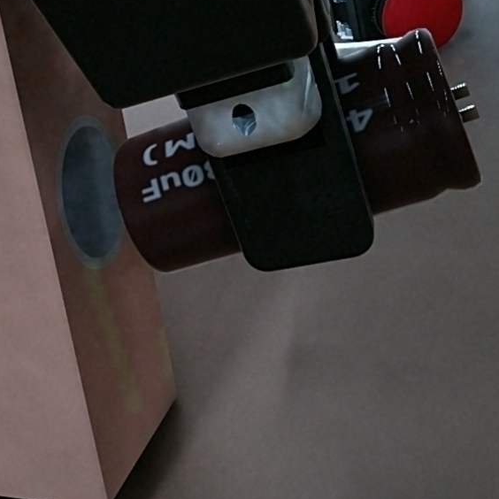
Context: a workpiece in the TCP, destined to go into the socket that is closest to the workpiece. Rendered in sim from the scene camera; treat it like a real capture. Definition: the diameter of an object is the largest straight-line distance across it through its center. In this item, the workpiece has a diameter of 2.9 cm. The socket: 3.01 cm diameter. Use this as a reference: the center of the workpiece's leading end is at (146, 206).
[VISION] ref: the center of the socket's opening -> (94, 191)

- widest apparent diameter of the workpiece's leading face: 140 px
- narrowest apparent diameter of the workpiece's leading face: 54 px
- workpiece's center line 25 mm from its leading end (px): (261, 169)
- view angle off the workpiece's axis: 67 degrees
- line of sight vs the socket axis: 63 degrees
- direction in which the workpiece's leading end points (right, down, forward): [-0.84, 0.30, 0.45]
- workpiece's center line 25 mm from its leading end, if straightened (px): (266, 197)
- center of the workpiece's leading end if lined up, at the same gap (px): (160, 185)
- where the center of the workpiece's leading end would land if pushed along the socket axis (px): (78, 212)
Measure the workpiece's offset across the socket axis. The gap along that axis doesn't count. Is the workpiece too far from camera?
No
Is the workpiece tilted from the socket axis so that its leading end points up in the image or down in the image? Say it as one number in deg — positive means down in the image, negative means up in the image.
13
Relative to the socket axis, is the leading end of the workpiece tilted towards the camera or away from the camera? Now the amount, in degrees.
0 degrees
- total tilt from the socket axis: 13 degrees
